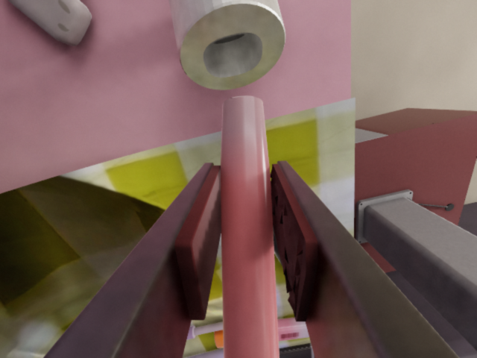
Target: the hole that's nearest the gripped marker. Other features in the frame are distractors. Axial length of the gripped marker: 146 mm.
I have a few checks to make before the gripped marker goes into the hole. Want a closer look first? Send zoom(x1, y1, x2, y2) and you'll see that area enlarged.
zoom(90, 0, 380, 290)
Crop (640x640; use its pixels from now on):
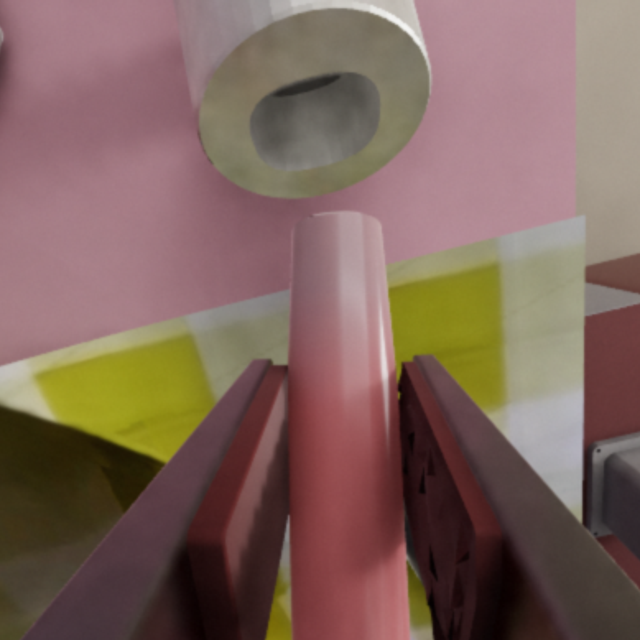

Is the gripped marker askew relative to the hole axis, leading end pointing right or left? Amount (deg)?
Right, 9.8 degrees

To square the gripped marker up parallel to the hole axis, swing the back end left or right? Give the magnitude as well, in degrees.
Right, 9.8 degrees

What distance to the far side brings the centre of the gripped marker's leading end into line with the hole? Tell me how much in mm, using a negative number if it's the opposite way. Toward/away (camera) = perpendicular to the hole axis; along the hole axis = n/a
-5.9
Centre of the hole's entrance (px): (316, 128)
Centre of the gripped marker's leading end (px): (336, 226)
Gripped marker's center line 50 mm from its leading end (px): (346, 507)
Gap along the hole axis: 15.1 mm
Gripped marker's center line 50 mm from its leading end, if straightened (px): (397, 501)
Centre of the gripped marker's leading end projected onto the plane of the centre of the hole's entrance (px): (319, 151)
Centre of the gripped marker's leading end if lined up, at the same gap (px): (334, 208)
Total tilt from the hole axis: 9.8 degrees
